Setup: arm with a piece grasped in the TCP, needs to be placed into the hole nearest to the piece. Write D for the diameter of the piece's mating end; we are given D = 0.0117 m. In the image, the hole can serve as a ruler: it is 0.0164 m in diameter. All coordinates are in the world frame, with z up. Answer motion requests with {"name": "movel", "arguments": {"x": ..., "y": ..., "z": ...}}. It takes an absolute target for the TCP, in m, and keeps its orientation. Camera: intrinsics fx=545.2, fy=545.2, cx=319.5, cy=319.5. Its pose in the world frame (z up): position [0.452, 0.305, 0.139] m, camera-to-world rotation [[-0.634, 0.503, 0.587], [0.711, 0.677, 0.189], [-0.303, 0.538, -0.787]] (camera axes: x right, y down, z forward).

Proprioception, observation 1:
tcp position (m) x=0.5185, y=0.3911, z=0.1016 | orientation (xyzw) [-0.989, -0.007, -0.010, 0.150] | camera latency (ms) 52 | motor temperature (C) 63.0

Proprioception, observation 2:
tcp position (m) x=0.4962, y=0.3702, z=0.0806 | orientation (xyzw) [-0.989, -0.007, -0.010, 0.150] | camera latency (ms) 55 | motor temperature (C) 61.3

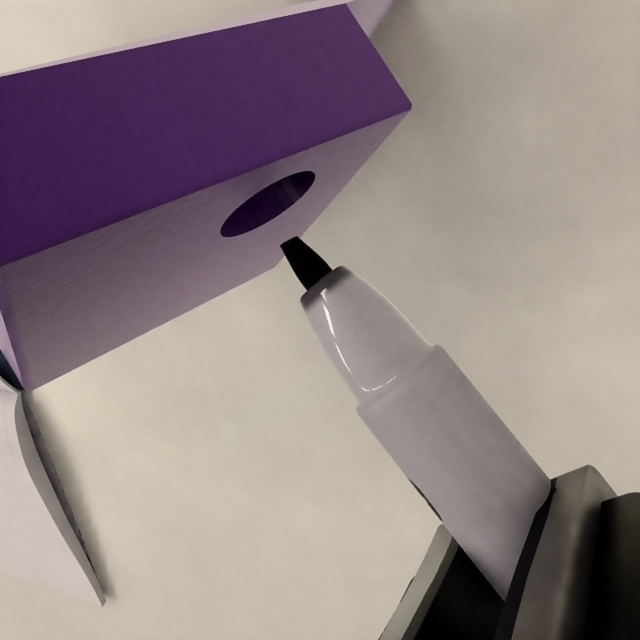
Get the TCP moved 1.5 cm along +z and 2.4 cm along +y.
{"name": "movel", "arguments": {"x": 0.4962, "y": 0.3942, "z": 0.0956}}
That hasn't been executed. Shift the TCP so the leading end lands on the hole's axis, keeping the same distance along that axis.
{"name": "movel", "arguments": {"x": 0.4944, "y": 0.3697, "z": 0.0823}}
